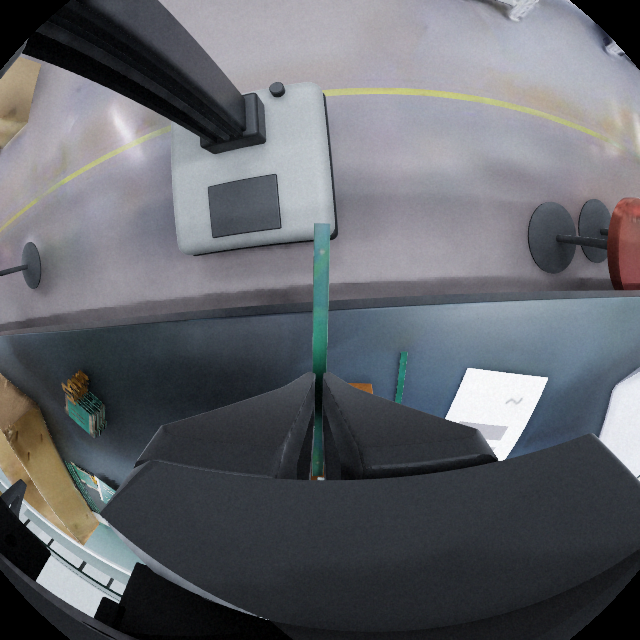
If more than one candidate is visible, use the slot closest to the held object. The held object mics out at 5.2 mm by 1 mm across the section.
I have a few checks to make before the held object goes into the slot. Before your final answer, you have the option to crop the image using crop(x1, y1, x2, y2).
crop(270, 420, 370, 520)
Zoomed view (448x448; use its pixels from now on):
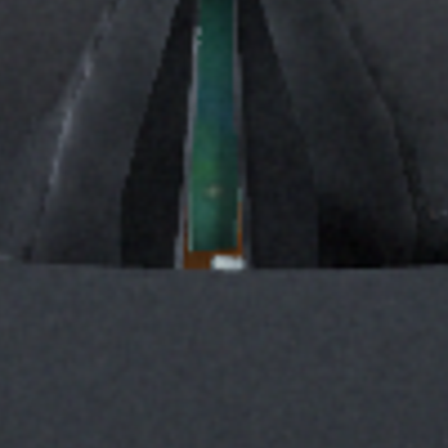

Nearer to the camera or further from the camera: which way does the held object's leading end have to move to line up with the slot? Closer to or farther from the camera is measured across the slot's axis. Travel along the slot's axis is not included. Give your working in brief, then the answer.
Leading end at (212, 246), slot at (241, 264)
Gap along the axis ≈ 0.6 mm
Pushed straight in, it lands at (212, 250)
Its miss has a component of 13.8 px further from the camera
Scale that way ≈ 6.91 px/mm
Offset = 13.8 / 6.91 = 2.0 mm
Answer: nearer

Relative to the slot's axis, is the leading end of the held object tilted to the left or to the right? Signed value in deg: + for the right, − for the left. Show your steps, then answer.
Leading end at (212, 246)
30 mm back along its center line: (216, 39)
If it were straight, that would be at (215, 38)
The difference has a component of 1.2 px to the right
At about 10.92 px/mm, that's 1.2 / 10.92 = 0.1 mm
Its tail end leans asin(0.1 / 30) = 0° that way
Answer: 0

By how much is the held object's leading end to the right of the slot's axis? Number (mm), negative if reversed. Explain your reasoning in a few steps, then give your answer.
Leading end at (212, 246), slot at (241, 264)
Gap along the axis ≈ 0.6 mm
Pushed straight in, it lands at (212, 250)
Its miss has a component of 29.3 px to the left
Scale that way ≈ 9.53 px/mm
Offset = 29.3 / 9.53 = 3.1 mm
Answer: -3.1
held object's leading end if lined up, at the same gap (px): (241, 261)
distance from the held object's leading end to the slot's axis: 3.7 mm
